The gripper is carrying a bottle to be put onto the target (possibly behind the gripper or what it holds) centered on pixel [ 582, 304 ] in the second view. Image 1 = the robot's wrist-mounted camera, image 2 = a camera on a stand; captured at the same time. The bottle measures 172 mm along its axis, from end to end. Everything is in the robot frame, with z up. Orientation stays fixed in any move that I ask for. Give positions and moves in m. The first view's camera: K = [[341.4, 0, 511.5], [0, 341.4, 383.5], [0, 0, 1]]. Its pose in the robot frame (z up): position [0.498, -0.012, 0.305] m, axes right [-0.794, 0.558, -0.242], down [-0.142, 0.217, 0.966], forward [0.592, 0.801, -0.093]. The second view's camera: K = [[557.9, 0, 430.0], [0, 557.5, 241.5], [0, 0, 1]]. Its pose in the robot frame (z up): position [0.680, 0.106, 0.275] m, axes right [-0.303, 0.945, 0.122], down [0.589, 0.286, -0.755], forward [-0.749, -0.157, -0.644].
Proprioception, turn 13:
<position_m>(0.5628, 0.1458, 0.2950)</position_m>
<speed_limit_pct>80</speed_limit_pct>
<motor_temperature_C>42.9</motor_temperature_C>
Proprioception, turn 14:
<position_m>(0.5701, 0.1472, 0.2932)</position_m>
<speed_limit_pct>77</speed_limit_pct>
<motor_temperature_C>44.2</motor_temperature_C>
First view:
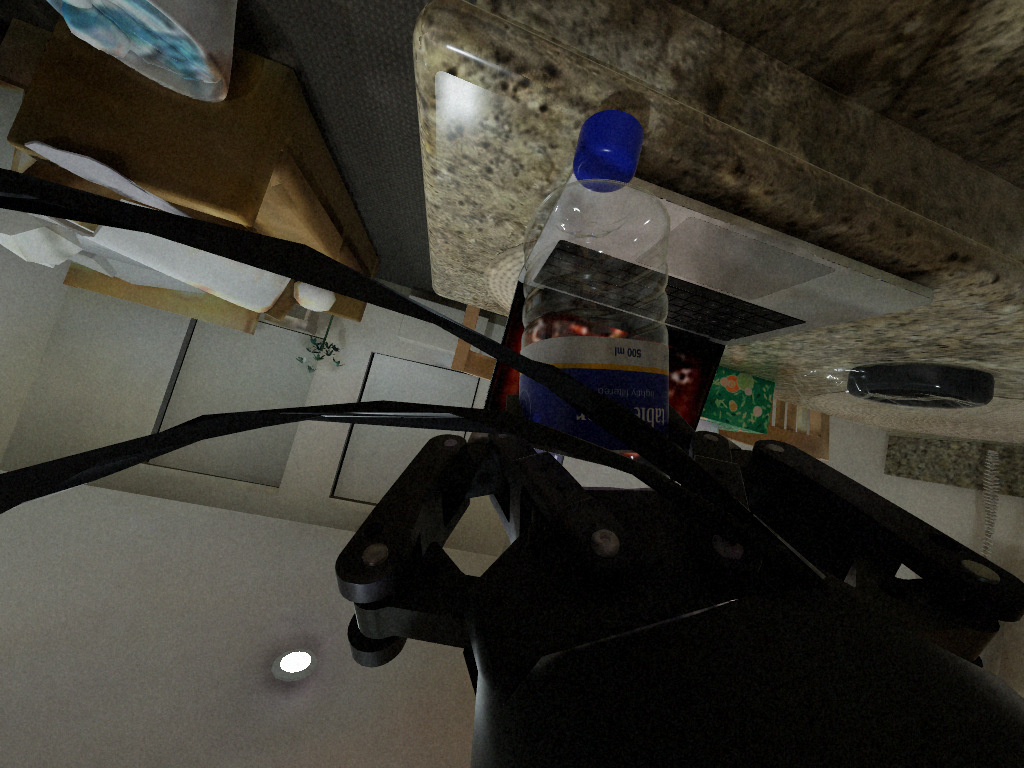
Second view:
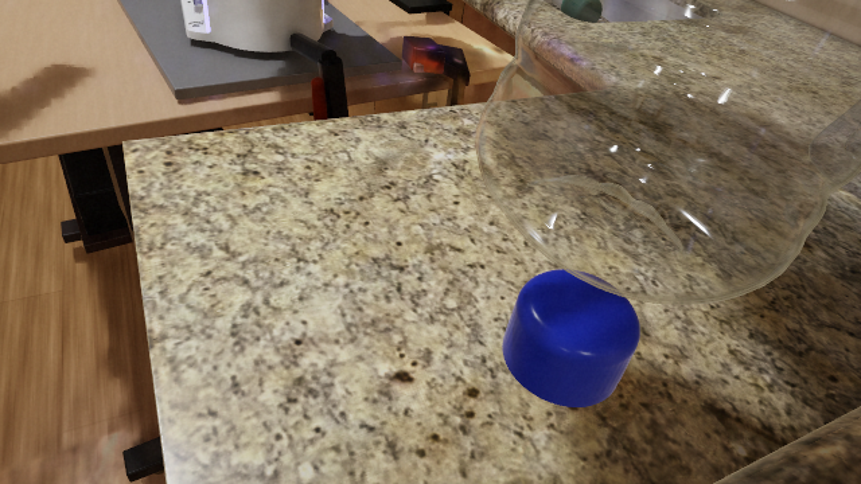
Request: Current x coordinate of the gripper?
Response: 0.5701
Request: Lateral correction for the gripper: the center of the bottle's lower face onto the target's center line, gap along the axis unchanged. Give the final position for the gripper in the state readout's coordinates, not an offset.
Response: (0.5714, 0.1499, 0.2932)
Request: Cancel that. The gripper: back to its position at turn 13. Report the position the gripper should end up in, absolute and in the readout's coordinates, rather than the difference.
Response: (0.5628, 0.1458, 0.2950)
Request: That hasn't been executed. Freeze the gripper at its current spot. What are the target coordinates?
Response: (0.5701, 0.1472, 0.2932)
